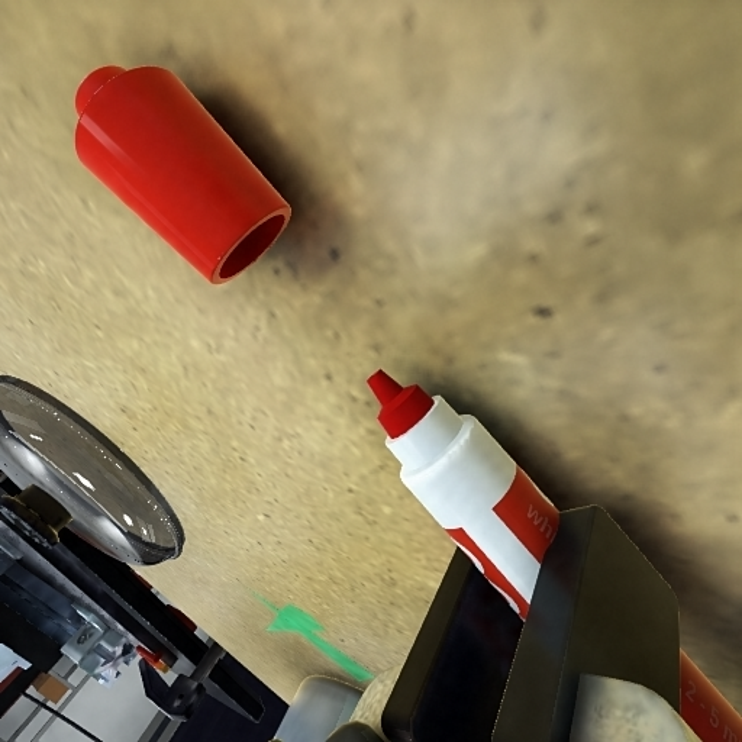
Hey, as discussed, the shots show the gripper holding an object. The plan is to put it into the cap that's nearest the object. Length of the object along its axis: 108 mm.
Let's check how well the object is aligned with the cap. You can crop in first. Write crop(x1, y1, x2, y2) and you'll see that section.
crop(130, 130, 540, 540)
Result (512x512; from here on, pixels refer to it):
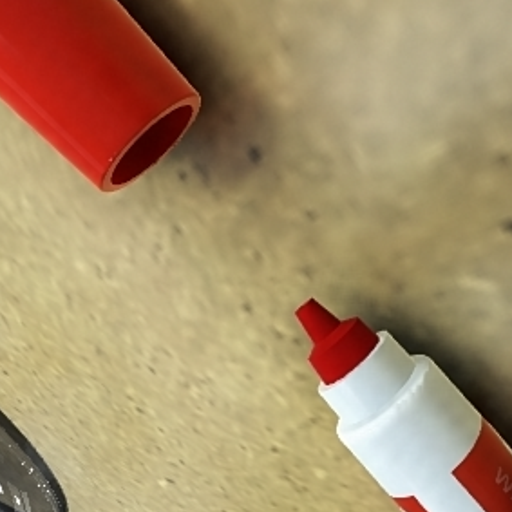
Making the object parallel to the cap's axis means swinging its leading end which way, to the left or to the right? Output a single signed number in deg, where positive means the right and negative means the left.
-3
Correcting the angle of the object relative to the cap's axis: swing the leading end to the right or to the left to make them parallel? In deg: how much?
Left, 3°
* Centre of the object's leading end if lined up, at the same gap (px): (308, 305)
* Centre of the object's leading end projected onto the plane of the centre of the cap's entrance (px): (154, 153)
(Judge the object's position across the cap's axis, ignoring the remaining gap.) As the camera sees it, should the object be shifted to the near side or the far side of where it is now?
the near side
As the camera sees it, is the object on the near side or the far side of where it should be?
the far side
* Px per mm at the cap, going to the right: 8.3
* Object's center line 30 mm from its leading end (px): (447, 469)
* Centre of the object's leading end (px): (303, 305)
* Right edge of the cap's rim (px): (192, 107)
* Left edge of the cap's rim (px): (113, 184)
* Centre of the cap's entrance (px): (152, 146)
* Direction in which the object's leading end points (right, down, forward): [-0.66, -0.75, -0.05]
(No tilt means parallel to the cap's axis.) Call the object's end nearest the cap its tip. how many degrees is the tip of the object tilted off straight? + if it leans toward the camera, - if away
-6°
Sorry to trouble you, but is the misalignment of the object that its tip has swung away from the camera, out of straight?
Yes
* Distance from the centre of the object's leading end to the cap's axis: 3 mm
